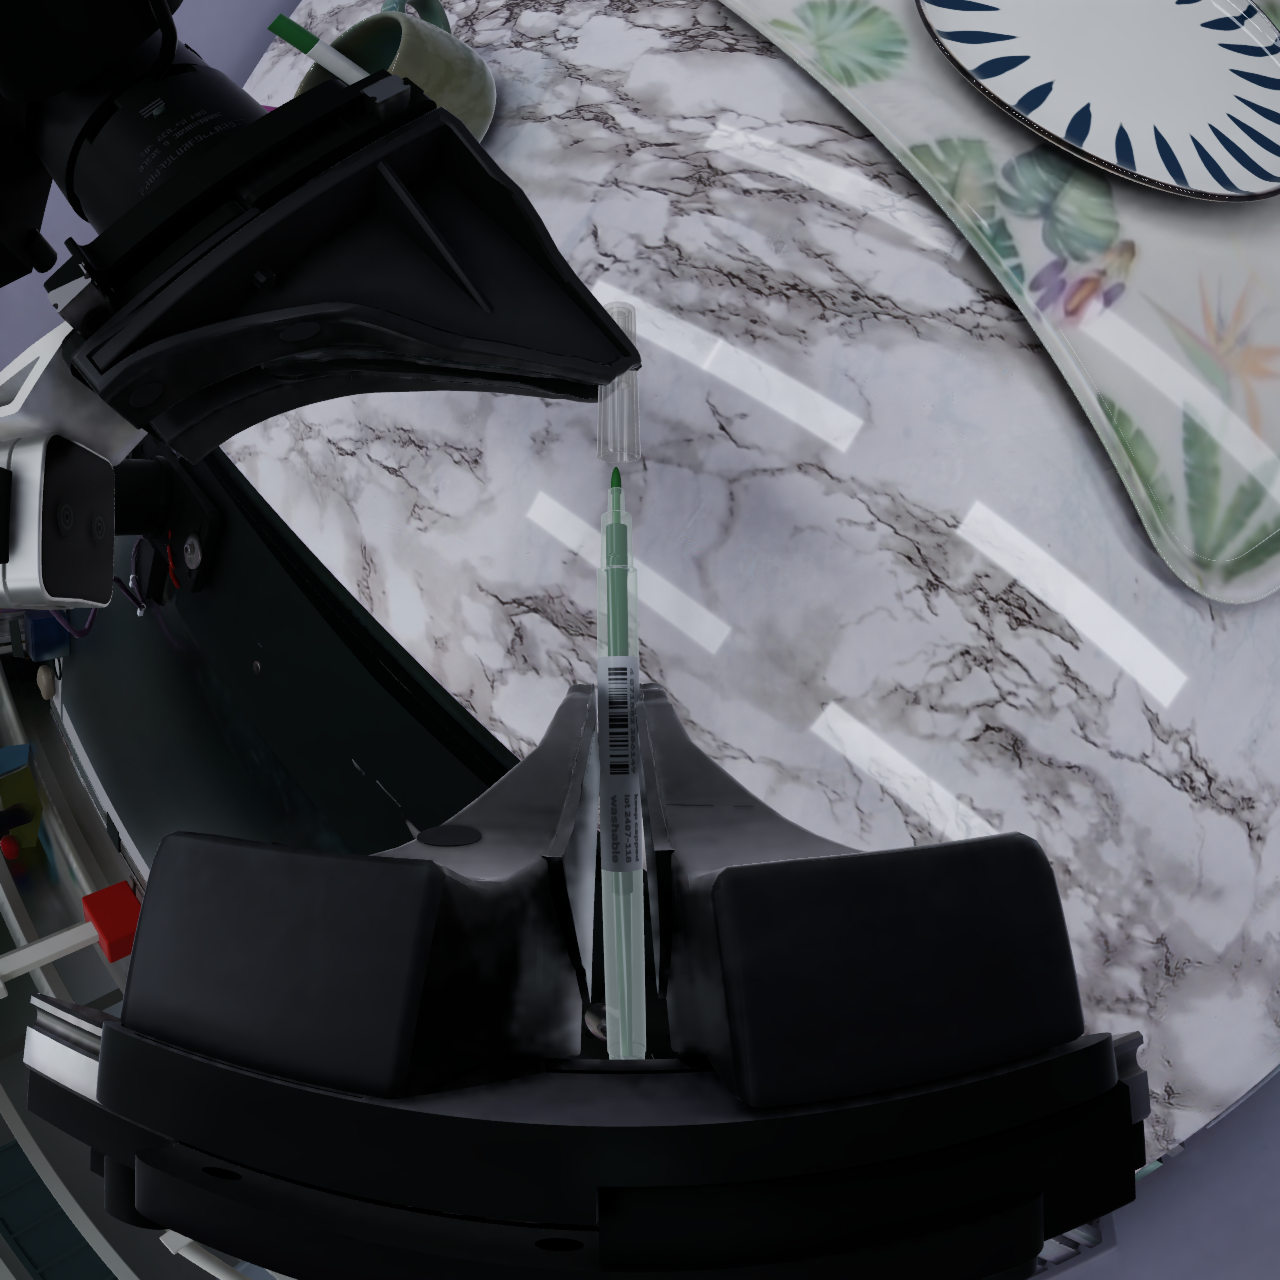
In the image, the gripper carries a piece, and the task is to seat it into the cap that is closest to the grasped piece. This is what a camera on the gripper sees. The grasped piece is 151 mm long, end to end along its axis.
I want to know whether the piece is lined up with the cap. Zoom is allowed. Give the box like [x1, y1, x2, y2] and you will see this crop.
[560, 430, 720, 590]
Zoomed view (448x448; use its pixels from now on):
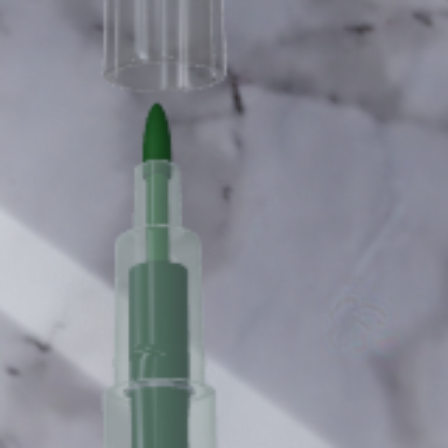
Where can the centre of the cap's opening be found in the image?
[164, 76]
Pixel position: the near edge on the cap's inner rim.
[164, 63]
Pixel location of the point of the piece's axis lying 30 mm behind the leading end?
[160, 426]
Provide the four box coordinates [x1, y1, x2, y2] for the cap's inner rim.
[114, 63, 214, 89]
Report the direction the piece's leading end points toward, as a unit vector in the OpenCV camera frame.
[-0.02, -0.99, 0.14]
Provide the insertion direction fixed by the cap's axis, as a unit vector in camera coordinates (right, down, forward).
[-0.02, -1.00, -0.01]
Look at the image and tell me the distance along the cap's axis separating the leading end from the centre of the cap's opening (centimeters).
0.0 cm
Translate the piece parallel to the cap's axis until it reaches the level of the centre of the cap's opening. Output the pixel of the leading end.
[156, 100]
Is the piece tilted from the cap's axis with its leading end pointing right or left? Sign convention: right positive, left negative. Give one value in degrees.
0
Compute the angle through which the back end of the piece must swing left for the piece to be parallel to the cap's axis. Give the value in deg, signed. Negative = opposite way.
0
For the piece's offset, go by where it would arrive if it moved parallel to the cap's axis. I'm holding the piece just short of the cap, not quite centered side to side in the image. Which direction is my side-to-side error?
Leftward.
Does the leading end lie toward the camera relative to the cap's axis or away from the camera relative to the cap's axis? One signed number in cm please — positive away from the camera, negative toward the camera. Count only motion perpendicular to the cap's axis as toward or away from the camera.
+0.8
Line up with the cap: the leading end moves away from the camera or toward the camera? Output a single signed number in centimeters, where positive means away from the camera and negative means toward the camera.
-0.8
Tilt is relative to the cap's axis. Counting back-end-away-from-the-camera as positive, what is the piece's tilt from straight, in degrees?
-8 degrees
